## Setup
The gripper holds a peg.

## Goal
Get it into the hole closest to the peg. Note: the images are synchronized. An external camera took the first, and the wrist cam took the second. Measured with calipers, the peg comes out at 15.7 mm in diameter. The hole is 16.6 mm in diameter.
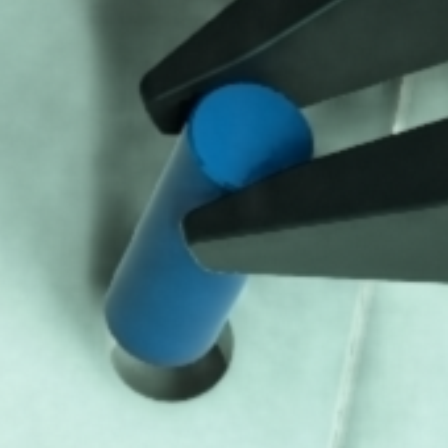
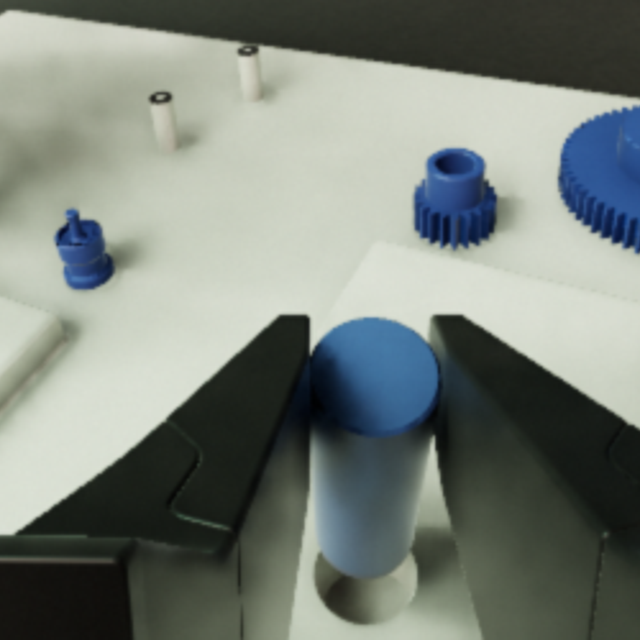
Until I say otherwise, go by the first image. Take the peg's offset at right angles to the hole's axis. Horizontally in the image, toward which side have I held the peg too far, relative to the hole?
The left.

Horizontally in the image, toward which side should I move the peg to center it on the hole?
The right.

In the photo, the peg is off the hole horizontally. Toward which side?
The left side

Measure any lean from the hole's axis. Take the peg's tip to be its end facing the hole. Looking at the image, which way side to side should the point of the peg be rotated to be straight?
Right

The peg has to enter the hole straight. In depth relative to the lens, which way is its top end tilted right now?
Away from the lens

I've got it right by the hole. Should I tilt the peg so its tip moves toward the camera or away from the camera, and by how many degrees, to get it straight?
Tip away from the camera, 7.2°

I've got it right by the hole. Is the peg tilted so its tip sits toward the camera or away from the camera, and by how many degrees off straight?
Tip toward the camera, 7.2°
